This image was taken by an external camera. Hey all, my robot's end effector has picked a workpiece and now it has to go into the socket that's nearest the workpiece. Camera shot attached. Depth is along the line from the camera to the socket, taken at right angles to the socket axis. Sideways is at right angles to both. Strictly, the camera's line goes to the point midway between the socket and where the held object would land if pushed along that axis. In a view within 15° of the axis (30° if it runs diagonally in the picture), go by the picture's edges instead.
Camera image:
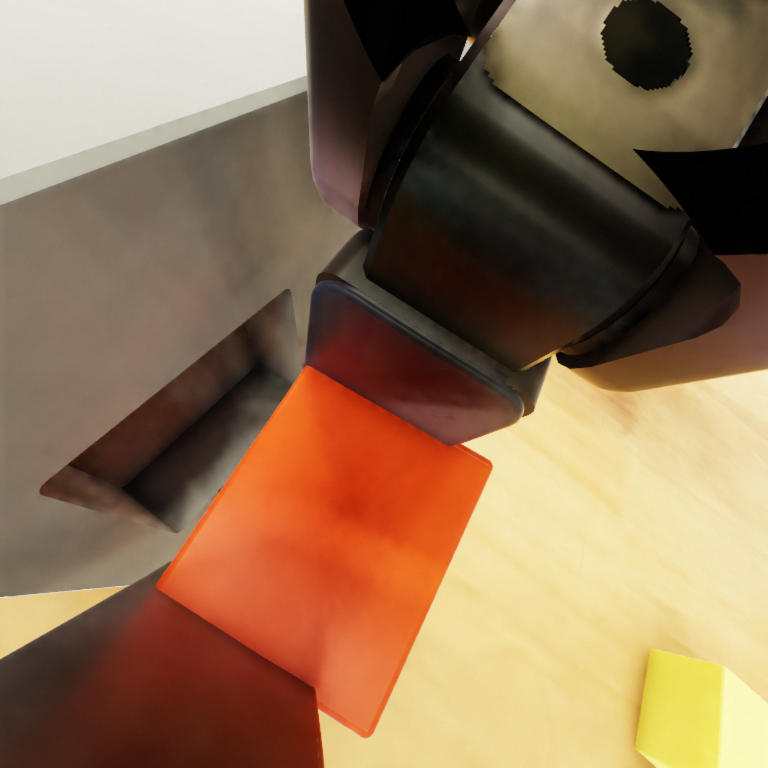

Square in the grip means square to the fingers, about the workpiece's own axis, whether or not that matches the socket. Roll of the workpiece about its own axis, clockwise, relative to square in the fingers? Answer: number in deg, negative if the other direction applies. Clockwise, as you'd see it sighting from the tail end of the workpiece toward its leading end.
-9
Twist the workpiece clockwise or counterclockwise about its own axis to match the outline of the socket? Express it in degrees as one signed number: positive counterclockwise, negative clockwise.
-15
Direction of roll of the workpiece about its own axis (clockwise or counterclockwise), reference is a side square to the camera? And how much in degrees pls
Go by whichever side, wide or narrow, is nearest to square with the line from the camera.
counterclockwise, 7°
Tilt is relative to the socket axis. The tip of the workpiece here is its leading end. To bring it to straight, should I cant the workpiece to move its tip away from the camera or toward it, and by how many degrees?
Tip away from the camera, 3°
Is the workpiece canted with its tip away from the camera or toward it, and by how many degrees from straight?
Tip toward the camera, 3°
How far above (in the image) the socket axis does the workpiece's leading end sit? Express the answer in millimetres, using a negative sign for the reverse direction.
-1.4
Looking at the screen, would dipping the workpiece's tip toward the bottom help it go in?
No
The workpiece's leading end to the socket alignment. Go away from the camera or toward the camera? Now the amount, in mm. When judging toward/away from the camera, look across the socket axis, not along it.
toward, 3.7 mm
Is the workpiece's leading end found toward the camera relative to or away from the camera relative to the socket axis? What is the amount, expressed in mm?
away, 3.7 mm
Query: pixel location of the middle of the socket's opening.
[229, 423]
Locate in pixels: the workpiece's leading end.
[273, 466]
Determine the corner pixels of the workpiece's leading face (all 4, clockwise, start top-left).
[313, 350], [334, 402], [246, 541], [137, 606]
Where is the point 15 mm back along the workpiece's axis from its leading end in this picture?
[349, 512]
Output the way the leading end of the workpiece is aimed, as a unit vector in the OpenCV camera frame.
[-0.87, -0.49, 0.08]
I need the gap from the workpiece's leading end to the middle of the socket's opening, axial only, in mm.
9.3 mm
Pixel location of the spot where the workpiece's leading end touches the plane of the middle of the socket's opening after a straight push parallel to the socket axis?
[231, 435]
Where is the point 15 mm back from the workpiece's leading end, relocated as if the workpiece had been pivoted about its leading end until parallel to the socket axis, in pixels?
[345, 518]
